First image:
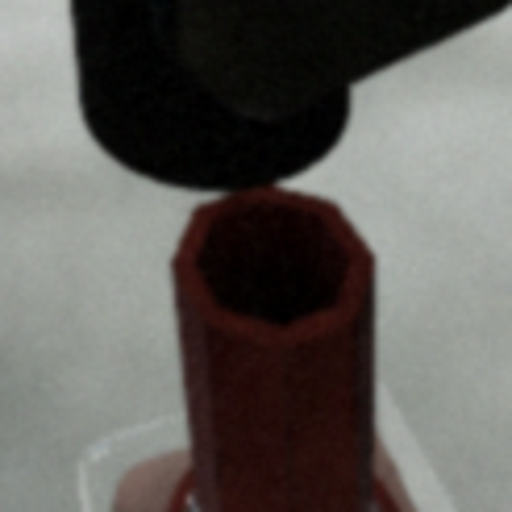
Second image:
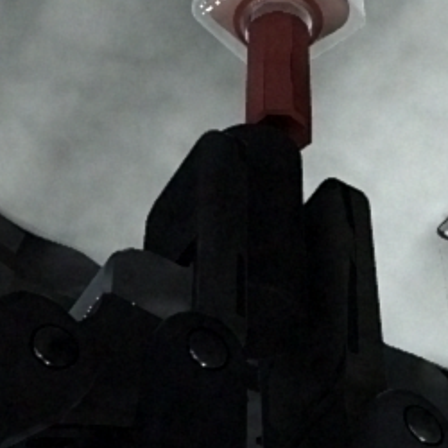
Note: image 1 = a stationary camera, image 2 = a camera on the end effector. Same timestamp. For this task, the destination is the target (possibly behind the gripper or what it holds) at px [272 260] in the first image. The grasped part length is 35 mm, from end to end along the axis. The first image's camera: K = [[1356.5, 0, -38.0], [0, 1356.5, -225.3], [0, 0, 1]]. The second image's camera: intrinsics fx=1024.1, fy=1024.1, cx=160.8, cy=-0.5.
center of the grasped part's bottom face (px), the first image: x=212, y=98
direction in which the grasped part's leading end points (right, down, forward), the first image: [0.11, 0.88, 0.45]
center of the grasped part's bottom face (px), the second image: x=252, y=159
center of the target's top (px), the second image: x=278, y=133
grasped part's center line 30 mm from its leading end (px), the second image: x=249, y=298
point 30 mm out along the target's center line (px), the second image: x=279, y=269
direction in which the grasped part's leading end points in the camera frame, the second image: [0.09, -0.55, 0.83]
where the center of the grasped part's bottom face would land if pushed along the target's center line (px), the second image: x=253, y=119
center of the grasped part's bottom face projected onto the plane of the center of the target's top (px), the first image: x=220, y=203
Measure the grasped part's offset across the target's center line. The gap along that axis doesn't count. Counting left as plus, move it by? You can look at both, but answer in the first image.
-3.1 mm
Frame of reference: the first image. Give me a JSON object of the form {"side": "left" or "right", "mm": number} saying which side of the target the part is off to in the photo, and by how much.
{"side": "left", "mm": 3.1}
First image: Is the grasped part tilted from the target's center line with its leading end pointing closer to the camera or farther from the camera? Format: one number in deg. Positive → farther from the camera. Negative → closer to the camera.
-4
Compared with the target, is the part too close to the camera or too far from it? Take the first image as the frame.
Too far
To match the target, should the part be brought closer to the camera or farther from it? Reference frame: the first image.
Closer
